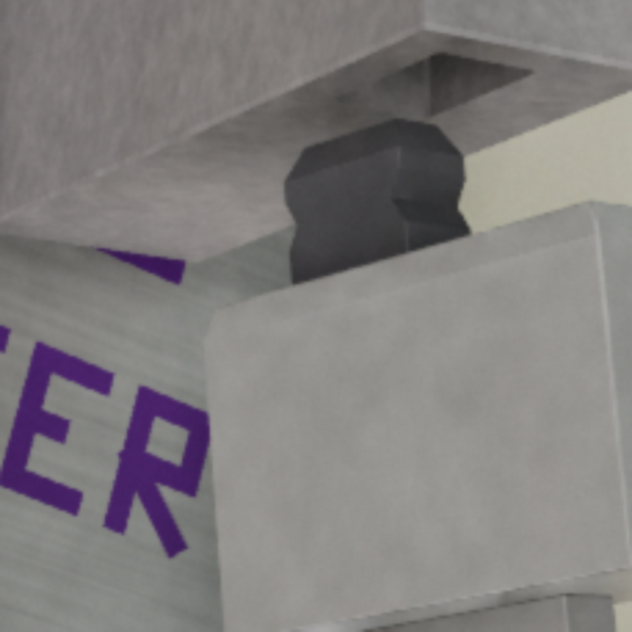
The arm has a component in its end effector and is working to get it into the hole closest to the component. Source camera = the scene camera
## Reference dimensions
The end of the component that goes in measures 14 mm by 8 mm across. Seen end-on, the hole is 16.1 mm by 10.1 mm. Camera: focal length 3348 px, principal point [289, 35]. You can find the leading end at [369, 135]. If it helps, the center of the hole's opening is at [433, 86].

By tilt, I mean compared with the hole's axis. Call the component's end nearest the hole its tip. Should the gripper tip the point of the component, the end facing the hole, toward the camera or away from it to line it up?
Away from it
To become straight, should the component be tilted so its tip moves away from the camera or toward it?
It should be tilted so its tip moves away from the camera.
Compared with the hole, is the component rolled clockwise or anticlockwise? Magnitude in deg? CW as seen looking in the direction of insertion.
Clockwise, 11.2°
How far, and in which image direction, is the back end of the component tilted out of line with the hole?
4.3° to the right
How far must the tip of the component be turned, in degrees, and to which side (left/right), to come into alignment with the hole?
4.3 degrees, right
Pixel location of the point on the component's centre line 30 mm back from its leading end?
[401, 490]
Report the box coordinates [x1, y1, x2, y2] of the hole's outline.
[330, 52, 539, 118]
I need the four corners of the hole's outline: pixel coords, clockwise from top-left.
[330, 100], [439, 52], [539, 71], [427, 118]
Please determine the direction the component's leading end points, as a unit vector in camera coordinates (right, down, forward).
[-0.08, -0.96, 0.27]
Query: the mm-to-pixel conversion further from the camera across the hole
3.5
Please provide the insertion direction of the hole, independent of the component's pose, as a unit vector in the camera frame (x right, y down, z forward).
[0.00, -0.95, 0.31]
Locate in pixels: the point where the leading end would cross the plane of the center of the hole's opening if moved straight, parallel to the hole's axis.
[369, 93]
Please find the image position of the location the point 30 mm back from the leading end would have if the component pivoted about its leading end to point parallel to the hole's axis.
[373, 489]
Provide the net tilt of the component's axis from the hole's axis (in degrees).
4.7°
